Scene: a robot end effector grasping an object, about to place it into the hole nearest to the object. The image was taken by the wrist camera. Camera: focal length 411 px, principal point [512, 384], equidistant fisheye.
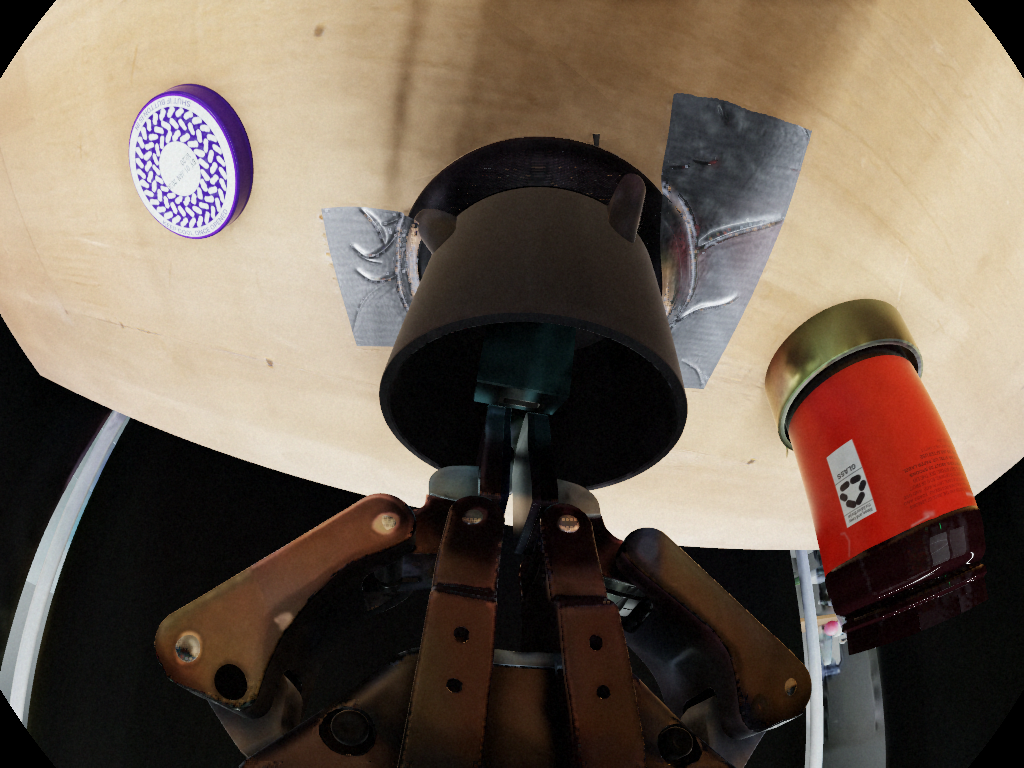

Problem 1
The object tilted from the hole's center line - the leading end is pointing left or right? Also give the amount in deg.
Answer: 0.6 deg left
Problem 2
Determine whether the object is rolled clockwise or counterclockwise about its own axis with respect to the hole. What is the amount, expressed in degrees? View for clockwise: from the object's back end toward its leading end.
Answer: 11.2 deg counterclockwise
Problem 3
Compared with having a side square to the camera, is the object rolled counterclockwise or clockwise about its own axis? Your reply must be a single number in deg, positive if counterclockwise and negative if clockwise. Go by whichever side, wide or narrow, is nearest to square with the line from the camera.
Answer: 5.6
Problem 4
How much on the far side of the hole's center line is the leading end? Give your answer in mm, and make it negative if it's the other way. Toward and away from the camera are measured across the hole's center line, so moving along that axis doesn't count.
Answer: 8.7
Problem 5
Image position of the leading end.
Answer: [513, 413]
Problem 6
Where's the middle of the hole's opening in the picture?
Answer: [521, 403]
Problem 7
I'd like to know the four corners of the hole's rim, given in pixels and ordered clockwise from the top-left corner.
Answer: [504, 397], [540, 404], [537, 408], [502, 402]
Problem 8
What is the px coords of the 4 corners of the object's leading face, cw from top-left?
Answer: [502, 411], [523, 413], [524, 415], [503, 413]
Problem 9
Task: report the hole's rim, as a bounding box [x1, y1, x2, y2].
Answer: [502, 397, 540, 408]
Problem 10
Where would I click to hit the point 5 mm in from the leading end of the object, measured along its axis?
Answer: [511, 428]
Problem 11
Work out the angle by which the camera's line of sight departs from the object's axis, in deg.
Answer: 75.2
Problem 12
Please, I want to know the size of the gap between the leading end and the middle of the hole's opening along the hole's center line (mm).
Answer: 1.4
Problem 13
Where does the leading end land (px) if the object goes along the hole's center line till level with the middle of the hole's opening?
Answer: [513, 409]
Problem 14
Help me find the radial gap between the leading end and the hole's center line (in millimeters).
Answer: 8.9
